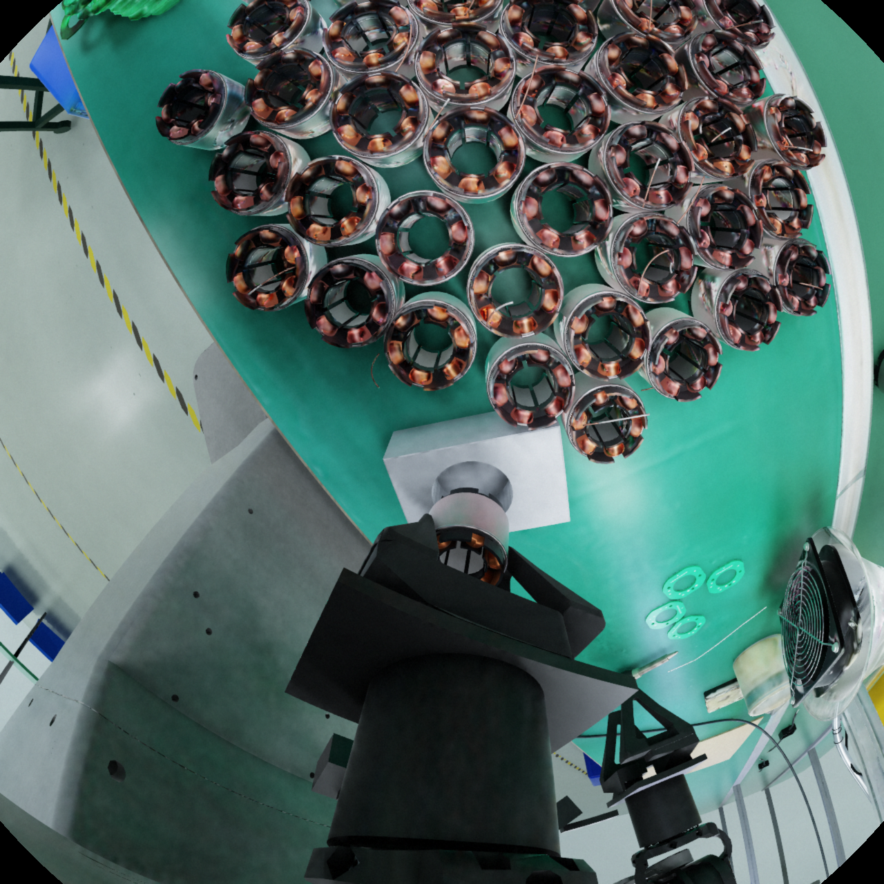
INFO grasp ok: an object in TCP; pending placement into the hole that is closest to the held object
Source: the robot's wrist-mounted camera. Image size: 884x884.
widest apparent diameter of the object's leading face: 73 px
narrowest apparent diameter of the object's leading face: 57 px
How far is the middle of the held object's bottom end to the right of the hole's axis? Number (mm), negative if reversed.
-1.3
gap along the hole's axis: 12.4 mm
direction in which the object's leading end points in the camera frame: [0.15, -0.46, 0.88]
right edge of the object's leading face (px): [506, 520]
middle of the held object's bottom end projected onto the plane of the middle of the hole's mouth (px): [469, 504]
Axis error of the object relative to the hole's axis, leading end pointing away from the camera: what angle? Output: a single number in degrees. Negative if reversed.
+2
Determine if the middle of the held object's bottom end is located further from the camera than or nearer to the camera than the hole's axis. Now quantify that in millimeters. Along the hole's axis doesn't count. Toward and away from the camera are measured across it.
further, 6.1 mm
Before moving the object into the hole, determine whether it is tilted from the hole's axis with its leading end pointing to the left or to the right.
right
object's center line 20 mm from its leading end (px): [465, 541]
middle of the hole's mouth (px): [472, 495]
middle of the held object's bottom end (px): [469, 517]
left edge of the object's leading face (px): [432, 514]
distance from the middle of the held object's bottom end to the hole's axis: 6.2 mm
